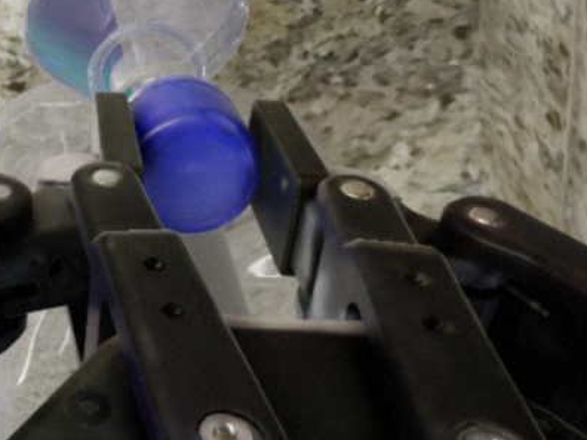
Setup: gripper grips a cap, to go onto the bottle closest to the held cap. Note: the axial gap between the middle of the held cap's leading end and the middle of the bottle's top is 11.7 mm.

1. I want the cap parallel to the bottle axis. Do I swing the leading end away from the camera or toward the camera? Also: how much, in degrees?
Toward, 12°
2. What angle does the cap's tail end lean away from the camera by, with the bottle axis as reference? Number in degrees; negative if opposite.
-12
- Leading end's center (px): [176, 135]
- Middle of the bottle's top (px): [157, 112]
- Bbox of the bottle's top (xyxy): [108, 70, 207, 152]
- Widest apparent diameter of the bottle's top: 100 px
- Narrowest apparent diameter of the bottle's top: 82 px
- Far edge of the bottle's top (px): [168, 151]
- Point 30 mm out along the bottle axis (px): [176, 187]
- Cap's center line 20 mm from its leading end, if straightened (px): [191, 188]
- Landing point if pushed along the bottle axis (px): [169, 109]
